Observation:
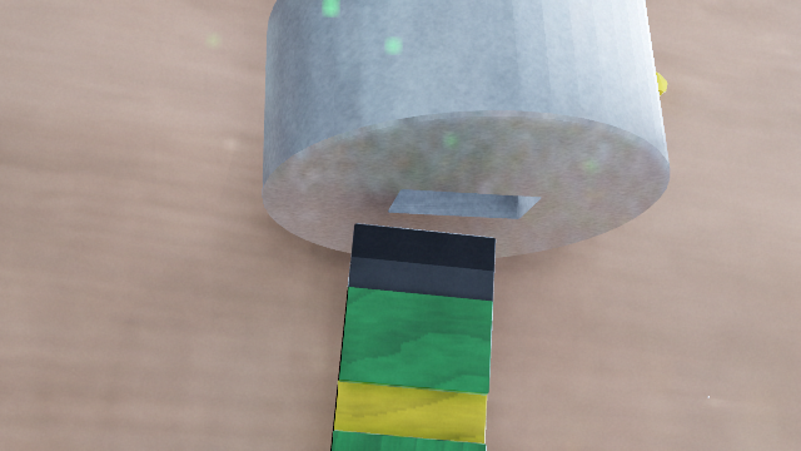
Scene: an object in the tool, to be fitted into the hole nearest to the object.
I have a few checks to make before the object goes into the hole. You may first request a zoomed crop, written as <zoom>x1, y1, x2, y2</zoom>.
<zoom>210, 1, 660, 451</zoom>
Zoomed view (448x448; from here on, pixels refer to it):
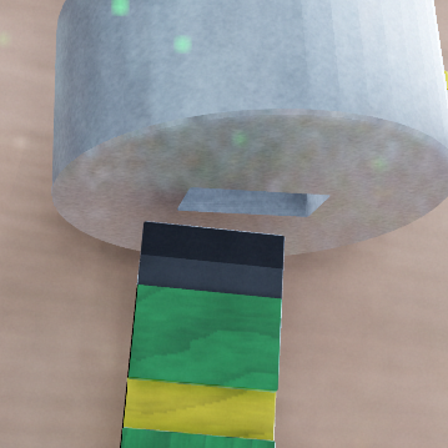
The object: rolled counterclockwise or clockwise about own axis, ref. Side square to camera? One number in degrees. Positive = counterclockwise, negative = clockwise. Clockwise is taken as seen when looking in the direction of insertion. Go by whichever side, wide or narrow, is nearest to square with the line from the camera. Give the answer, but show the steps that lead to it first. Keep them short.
Across its leading end, its midline runs from (142, 229) to (279, 244)
Square to the camera, that would run from (142, 231) to (280, 242)
So it's rolled about 5° clockwise
Answer: -5
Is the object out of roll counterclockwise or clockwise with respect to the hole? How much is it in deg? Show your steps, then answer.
Across its leading end, its midline runs from (142, 229) to (279, 244)
Matched to the hole, that would run from (143, 226) to (277, 246)
So it's rolled about 8° counterclockwise
Answer: 8 degrees counterclockwise
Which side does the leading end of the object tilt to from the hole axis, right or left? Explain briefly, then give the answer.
Leading end at (211, 237)
30 mm back along its center line: (200, 385)
If it were straight, that would be at (217, 386)
The difference has a component of 17.0 px left
At about 5.24 px/mm, that's 17.0 / 5.24 = 3.2 mm
Its tail end leans asin(3.2 / 30) = 6° that way, so its leading end points right
Answer: Right
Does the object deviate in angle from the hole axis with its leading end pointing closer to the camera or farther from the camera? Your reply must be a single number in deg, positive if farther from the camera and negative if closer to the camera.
+1
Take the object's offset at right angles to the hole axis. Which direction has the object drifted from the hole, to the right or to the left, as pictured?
It has drifted to the left.
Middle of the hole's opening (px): (252, 202)
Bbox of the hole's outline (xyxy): [176, 187, 331, 217]
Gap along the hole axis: 7.1 mm
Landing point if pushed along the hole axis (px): (210, 204)
